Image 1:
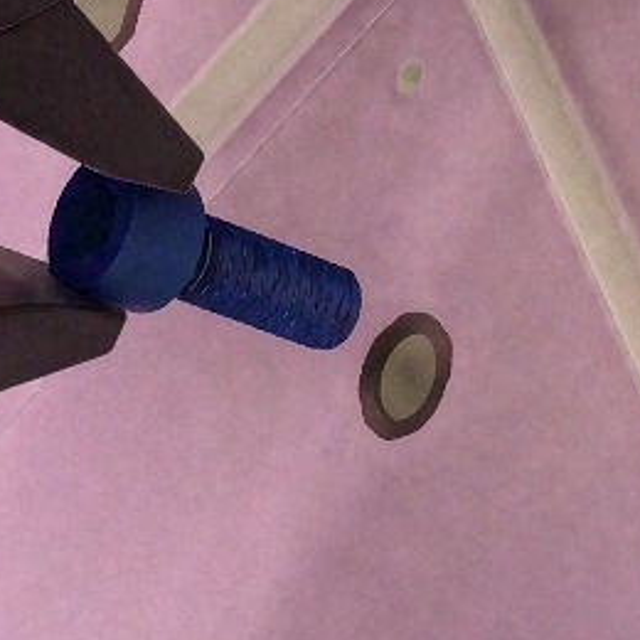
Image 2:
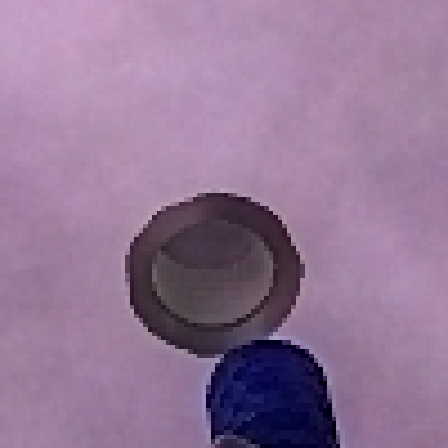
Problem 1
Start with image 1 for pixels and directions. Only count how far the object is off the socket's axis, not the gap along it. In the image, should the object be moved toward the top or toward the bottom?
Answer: Bottom
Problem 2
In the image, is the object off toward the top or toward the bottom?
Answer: Top
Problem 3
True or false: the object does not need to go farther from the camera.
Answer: False
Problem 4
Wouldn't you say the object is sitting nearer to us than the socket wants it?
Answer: Yes
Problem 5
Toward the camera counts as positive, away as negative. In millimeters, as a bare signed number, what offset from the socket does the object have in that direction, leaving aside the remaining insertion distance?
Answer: 1.2
